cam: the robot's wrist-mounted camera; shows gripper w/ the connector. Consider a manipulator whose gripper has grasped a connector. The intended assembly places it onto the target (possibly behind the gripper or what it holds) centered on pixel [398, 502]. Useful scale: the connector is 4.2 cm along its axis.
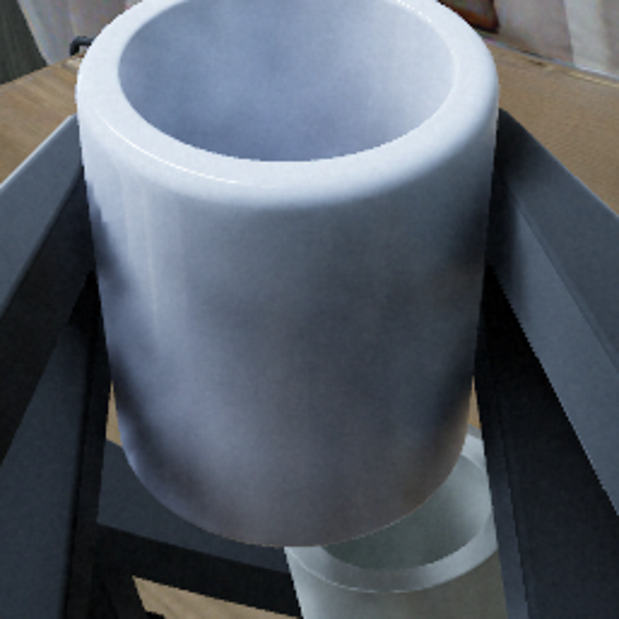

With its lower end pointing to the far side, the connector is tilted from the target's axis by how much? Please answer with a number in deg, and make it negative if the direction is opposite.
+7
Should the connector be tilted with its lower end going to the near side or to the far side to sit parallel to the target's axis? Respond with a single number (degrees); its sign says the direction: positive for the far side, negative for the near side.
-7
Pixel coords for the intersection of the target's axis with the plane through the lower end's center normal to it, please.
(375, 377)
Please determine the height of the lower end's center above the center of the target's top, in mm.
19.0 mm
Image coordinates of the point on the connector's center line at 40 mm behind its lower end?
(287, 84)
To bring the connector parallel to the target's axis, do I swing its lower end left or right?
Right
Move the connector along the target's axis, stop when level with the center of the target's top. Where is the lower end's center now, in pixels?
(323, 543)
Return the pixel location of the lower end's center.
(293, 418)
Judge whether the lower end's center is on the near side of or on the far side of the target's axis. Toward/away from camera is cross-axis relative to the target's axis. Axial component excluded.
Near side
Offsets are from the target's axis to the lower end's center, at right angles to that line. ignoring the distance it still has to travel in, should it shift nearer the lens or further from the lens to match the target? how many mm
further from the lens, 4.0 mm
